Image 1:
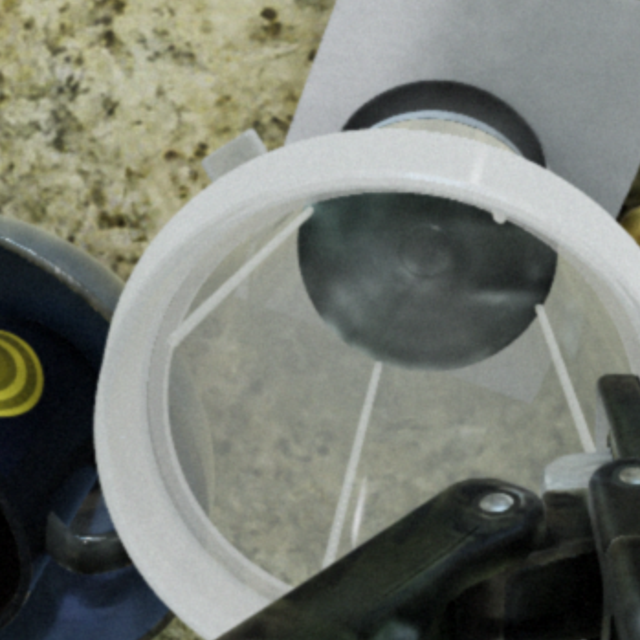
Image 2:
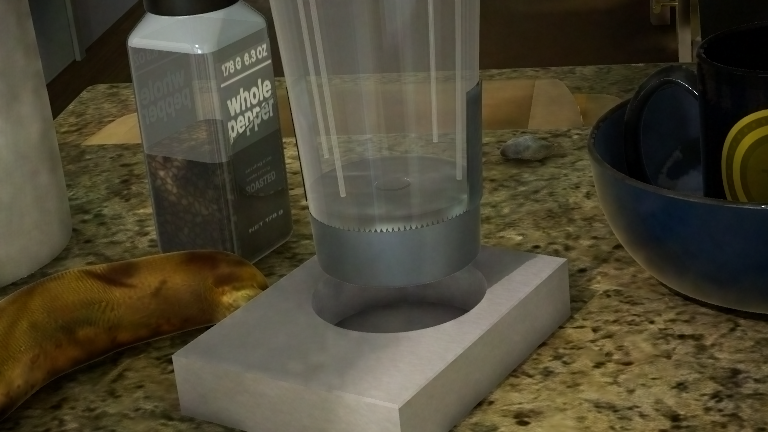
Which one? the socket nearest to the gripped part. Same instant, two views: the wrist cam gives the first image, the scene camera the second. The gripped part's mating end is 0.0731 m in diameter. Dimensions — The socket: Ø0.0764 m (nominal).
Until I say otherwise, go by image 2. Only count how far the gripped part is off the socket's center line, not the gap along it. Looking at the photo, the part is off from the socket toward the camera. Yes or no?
No

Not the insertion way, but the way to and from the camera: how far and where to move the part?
4.4 mm closer to the camera

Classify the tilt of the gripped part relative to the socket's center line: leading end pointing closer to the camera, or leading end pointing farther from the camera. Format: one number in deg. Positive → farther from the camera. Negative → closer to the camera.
-1
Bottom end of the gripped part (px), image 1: (431, 222)
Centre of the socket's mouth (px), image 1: (435, 196)
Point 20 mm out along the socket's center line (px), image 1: (433, 210)
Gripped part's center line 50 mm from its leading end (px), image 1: (423, 270)
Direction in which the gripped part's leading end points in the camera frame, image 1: [-0.01, -0.37, 0.93]
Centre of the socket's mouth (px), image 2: (398, 291)
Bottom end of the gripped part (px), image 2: (399, 254)
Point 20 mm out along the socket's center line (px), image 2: (394, 250)
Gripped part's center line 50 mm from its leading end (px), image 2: (389, 145)
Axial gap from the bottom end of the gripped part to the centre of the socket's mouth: 15.8 mm
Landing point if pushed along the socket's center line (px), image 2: (402, 287)
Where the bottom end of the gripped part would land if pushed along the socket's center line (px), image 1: (433, 210)
